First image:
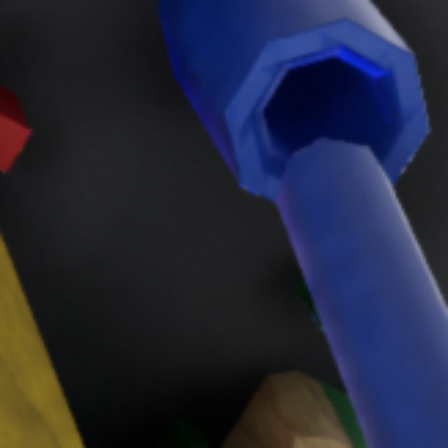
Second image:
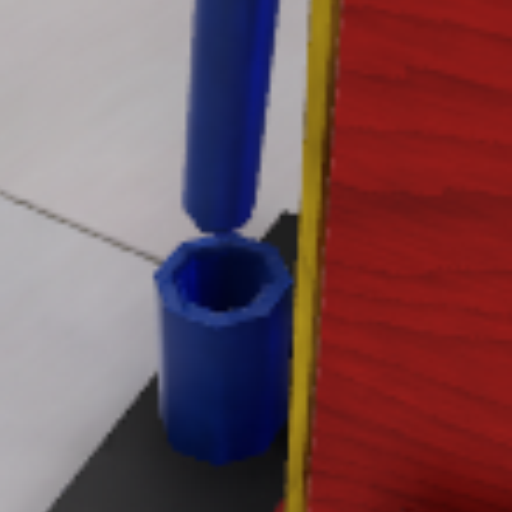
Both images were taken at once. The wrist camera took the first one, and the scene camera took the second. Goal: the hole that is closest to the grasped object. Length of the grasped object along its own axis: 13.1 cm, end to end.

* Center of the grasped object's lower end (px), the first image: [326, 175]
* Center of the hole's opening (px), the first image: [327, 122]
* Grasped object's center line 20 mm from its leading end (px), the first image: [371, 284]
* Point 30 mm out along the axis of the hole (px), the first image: [419, 252]
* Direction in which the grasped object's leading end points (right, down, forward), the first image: [-0.19, -0.49, 0.85]
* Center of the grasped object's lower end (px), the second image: [218, 218]
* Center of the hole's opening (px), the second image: [223, 276]
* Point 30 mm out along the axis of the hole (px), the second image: [223, 104]
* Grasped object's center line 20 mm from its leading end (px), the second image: [228, 100]
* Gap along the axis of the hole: 14.5 mm
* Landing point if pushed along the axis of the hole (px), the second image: [218, 296]
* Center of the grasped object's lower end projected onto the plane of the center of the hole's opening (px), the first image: [286, 115]

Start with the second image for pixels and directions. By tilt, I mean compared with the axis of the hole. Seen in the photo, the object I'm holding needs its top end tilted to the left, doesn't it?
Yes

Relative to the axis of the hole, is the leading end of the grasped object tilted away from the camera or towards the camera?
Away

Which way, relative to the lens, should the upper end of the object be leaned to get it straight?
Away from the lens

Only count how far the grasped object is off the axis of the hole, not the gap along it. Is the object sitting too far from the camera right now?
No
